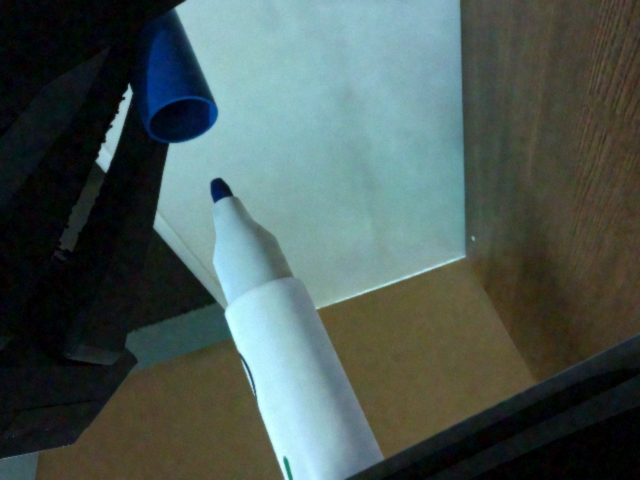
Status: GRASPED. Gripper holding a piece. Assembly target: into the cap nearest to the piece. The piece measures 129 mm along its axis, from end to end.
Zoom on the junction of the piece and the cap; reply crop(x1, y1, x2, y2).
crop(30, 50, 300, 320)
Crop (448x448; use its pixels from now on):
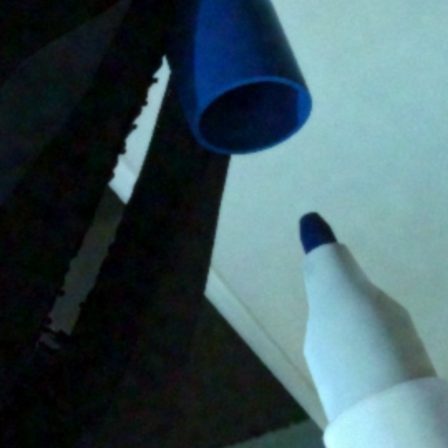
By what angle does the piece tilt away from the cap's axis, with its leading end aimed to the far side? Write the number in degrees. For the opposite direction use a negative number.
4.5
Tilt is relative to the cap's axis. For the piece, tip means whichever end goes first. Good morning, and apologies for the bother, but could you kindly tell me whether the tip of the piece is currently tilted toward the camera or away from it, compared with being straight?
Away
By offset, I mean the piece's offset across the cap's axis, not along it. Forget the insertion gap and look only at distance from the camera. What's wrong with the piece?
Too far from the camera.
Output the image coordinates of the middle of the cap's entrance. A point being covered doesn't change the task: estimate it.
(253, 117)
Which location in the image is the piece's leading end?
(307, 214)
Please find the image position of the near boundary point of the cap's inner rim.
(240, 85)
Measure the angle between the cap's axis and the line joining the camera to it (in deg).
54.9°
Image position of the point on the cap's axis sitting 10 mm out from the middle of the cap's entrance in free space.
(278, 183)
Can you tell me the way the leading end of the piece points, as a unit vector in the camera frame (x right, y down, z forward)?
[-0.40, -0.84, 0.38]
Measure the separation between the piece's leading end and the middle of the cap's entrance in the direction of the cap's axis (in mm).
14.3 mm
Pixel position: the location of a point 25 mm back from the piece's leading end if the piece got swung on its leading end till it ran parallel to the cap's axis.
(379, 398)
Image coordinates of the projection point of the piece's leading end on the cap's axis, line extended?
(289, 213)
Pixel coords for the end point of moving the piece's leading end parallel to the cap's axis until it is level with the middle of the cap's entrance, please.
(271, 120)
